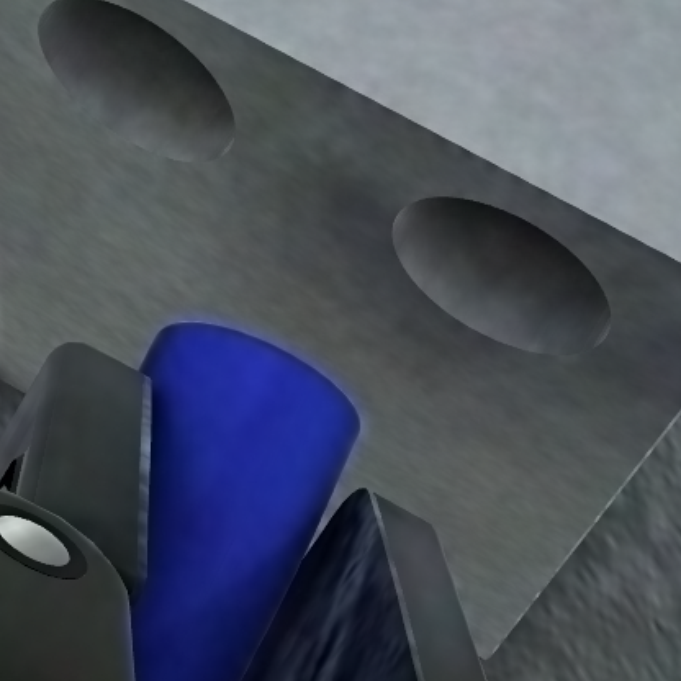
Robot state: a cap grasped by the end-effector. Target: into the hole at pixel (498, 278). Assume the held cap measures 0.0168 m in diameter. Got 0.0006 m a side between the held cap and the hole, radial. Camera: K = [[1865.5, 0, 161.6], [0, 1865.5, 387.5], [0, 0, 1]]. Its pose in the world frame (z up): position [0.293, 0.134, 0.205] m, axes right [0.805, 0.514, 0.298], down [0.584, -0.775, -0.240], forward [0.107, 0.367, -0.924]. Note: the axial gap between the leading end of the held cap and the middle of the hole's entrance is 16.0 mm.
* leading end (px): (260, 377)
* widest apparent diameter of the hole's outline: 241 px
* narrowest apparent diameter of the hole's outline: 120 px
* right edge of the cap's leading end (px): (362, 426)
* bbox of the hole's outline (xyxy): [392, 197, 611, 355]
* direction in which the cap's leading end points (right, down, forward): [0.43, -0.85, 0.30]
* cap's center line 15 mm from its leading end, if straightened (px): (155, 541)
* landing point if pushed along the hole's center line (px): (363, 217)
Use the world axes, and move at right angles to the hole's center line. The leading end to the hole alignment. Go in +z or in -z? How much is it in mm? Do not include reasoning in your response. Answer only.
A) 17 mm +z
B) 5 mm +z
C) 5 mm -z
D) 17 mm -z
B
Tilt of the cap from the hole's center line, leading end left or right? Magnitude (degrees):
6° left
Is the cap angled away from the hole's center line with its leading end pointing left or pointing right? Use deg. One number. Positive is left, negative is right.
6
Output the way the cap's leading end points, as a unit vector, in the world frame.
[-0.12, 0.99, 0.05]
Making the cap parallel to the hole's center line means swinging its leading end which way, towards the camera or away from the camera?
away
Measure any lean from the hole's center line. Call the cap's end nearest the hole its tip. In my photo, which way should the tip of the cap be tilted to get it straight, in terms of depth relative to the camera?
Away from the camera
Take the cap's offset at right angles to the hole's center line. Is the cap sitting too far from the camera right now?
Yes
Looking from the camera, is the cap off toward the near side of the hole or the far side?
Far side
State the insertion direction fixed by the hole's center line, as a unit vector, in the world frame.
[0.00, 1.00, 0.00]
